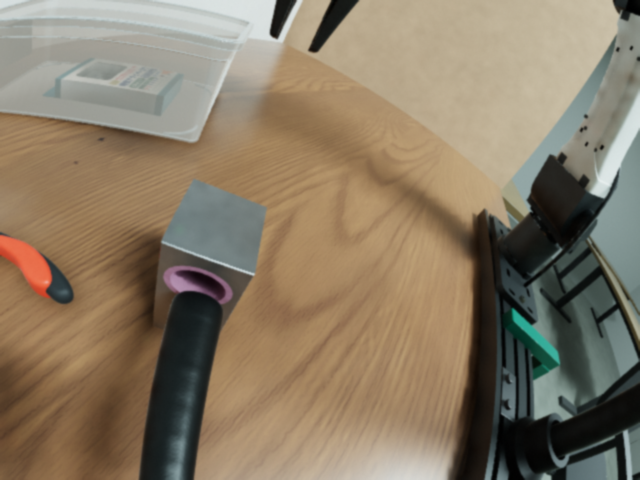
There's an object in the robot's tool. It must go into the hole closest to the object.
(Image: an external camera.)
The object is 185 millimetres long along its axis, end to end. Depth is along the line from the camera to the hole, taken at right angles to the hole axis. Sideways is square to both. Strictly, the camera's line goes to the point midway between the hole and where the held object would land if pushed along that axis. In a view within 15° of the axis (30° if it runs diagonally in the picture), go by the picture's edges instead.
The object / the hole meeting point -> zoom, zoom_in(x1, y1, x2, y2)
zoom_in(40, 220, 300, 480)
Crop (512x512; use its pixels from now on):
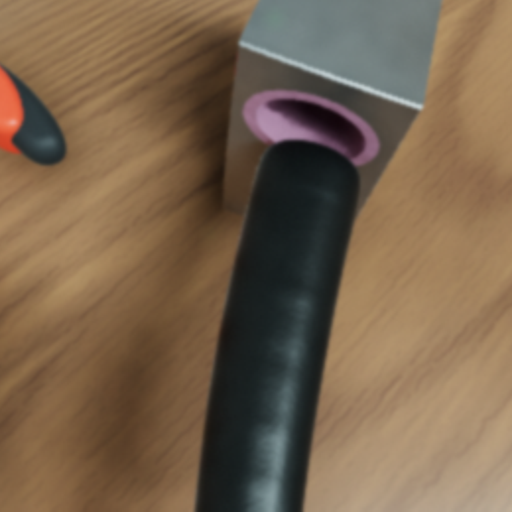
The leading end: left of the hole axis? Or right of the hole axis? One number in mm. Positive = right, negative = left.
2.3
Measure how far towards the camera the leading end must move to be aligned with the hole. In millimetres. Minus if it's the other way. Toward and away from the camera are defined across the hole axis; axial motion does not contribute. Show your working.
Leading end at [315, 157], hole at [310, 131]
Gap along the axis ≈ 3.1 mm
Pushed straight in, it lands at [319, 143]
Its miss has a component of 8.2 px away from the camera
Scale that way ≈ 2.81 px/mm
Offset = 8.2 / 2.81 = 2.9 mm
Answer: 2.9
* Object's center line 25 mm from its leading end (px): [284, 282]
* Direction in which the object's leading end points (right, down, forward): [-0.02, -0.69, 0.72]
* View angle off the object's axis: 59°
